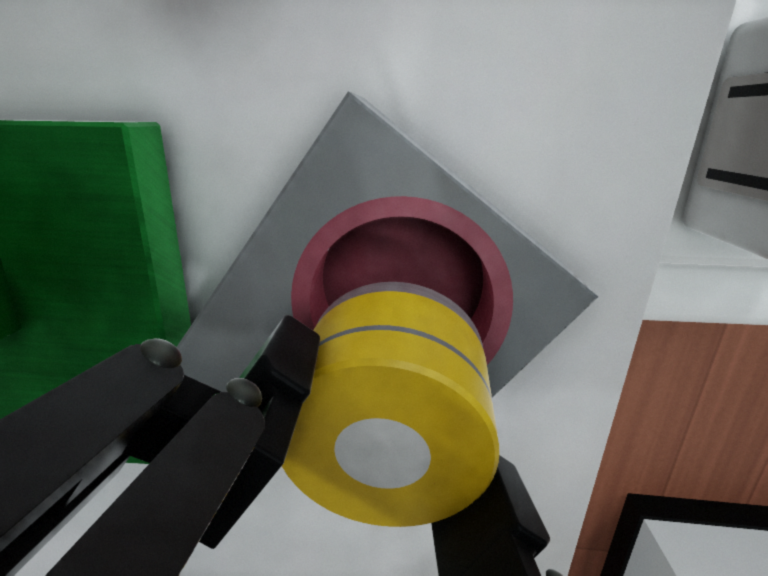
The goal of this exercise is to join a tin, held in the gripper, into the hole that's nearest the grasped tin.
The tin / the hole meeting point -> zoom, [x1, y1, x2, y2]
[190, 150, 550, 510]
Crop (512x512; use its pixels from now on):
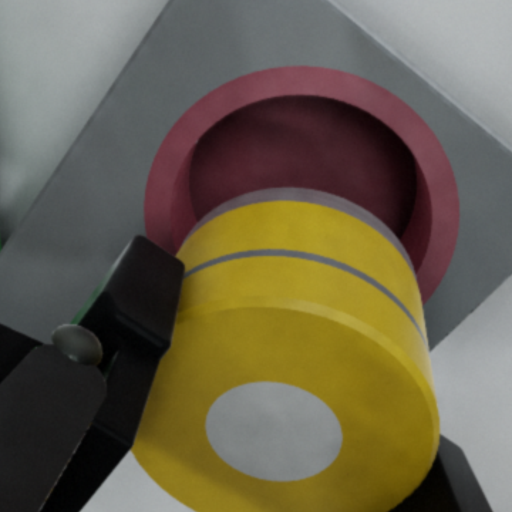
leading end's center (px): [293, 295]
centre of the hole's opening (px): [299, 224]
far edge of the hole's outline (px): [291, 335]
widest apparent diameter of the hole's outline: 262 px
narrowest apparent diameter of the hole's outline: 240 px
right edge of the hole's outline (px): [430, 233]
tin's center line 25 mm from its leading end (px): [275, 420]
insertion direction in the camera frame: [0.06, -0.35, 0.93]
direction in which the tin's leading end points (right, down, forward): [0.11, -0.45, 0.88]
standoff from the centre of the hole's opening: 0.8 cm
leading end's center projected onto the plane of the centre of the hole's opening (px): [294, 273]
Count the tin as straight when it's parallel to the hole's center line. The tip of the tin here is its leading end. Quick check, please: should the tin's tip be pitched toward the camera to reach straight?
No
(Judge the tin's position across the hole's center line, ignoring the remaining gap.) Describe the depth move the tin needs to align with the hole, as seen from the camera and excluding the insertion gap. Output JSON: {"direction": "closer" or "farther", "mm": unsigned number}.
{"direction": "closer", "mm": 9}
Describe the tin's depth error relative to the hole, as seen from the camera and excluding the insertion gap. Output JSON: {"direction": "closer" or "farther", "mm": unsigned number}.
{"direction": "farther", "mm": 9}
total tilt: 7 degrees
